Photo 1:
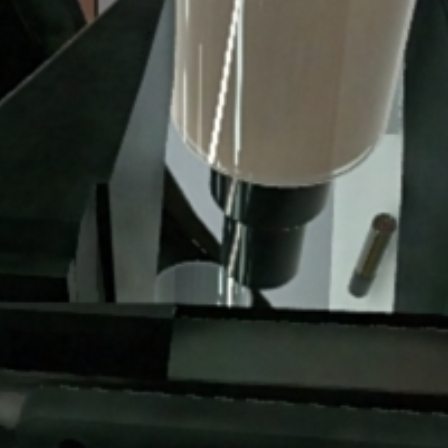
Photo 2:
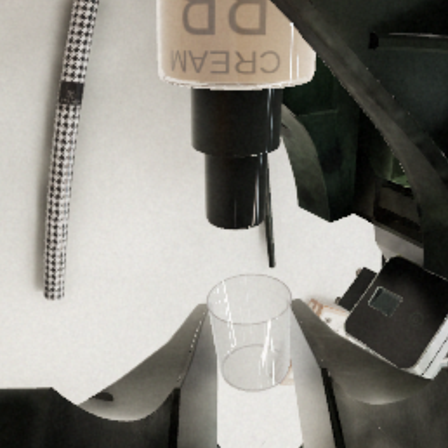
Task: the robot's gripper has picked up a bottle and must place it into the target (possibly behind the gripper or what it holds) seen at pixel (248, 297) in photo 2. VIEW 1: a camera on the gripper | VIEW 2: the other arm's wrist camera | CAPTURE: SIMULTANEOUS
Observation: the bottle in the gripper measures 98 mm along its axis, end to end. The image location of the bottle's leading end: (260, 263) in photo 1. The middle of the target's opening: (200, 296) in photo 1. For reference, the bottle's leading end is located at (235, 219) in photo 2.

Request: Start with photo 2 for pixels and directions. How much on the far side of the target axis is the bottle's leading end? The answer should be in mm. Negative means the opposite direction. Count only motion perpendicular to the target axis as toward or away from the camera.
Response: 13.0
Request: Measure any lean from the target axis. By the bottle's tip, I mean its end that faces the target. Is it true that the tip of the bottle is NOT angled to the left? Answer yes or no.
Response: no
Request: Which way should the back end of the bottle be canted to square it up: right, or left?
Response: It should be canted left.
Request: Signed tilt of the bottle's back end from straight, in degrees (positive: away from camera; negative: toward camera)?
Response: +2°
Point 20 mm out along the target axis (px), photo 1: (205, 227)
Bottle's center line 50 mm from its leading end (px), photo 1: (284, 60)
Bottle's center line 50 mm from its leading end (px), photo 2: (236, 27)
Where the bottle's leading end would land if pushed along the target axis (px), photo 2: (240, 270)
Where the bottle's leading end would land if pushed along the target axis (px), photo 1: (253, 320)
